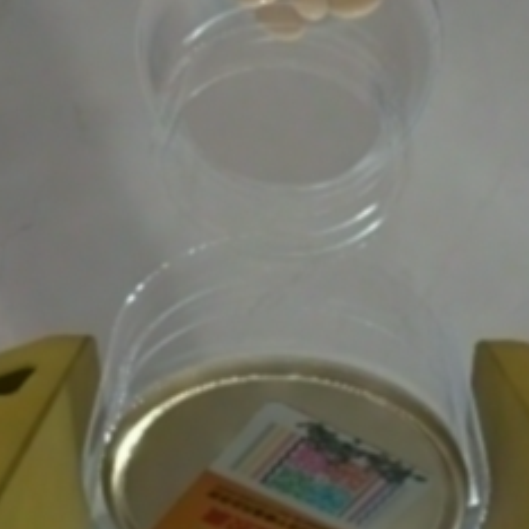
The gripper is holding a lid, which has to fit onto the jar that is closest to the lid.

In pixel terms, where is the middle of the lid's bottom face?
(284, 372)
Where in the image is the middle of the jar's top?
(276, 169)
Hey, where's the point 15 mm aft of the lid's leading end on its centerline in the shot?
(282, 498)
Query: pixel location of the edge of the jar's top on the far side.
(269, 270)
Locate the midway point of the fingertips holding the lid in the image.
(282, 370)
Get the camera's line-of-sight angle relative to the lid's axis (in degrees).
47 degrees
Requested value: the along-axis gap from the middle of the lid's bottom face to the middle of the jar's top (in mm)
22.7 mm
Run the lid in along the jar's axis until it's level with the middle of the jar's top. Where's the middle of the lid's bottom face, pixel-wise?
(291, 238)
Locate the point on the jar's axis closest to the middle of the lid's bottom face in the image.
(265, 294)
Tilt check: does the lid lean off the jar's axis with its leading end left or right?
left
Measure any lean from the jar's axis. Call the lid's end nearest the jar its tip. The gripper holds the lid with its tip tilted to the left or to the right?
The tip is tilted to the left.
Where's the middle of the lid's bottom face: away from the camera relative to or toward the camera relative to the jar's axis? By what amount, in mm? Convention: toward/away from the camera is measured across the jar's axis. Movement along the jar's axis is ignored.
away, 10.8 mm
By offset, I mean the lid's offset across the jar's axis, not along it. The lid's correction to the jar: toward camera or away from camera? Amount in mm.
Toward camera, 10.8 mm.
